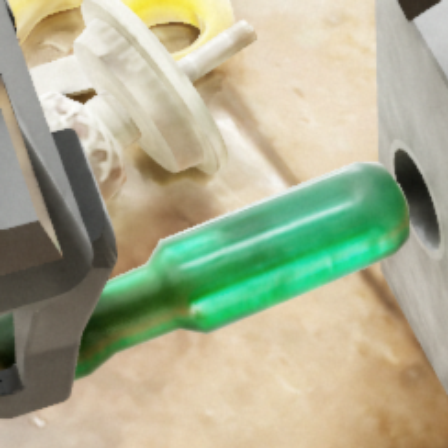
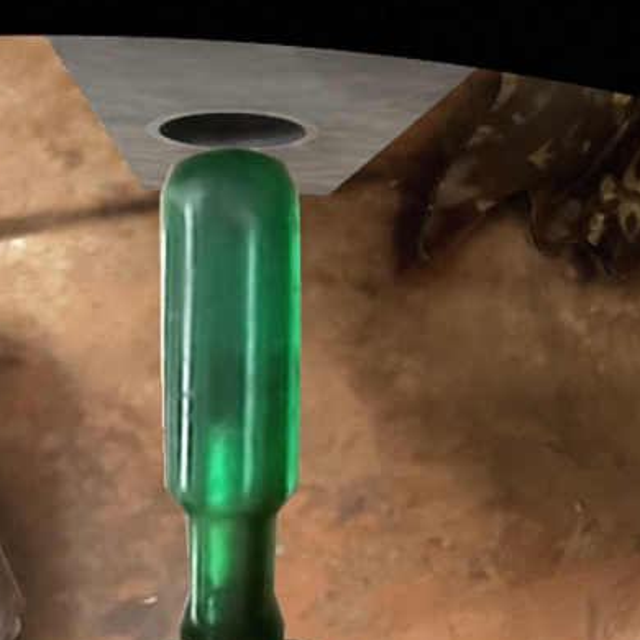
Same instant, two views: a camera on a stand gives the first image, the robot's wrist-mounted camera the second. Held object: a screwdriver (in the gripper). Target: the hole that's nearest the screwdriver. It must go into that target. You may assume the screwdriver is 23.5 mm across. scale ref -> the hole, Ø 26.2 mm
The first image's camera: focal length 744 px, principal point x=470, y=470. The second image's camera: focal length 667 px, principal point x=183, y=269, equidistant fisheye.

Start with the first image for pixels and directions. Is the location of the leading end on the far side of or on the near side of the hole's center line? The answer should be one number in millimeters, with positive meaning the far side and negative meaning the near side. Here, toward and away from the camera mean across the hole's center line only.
-2.0
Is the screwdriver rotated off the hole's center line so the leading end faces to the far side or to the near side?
far side
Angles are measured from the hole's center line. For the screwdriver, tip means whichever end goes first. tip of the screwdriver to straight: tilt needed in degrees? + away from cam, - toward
-2°
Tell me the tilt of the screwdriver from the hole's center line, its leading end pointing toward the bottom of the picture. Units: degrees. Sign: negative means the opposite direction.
-1
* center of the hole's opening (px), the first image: x=416, y=201
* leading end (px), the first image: x=401, y=198
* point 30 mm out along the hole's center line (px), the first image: x=307, y=244
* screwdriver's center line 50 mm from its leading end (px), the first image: x=213, y=274
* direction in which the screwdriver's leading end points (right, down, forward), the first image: [0.86, -0.44, 0.24]
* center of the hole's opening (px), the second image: x=232, y=132
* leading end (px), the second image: x=229, y=150
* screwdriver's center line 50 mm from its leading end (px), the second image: x=230, y=443
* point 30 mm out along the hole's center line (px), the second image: x=229, y=302
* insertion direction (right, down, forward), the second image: [0.03, -1.00, 0.03]
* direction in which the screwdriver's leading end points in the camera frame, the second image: [0.00, -1.00, 0.06]
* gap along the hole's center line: 4.0 mm
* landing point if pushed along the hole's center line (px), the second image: x=229, y=128
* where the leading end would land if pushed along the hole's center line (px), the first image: x=415, y=193
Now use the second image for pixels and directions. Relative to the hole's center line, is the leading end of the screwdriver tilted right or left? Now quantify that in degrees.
left, 2 deg
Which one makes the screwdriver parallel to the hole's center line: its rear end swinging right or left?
left
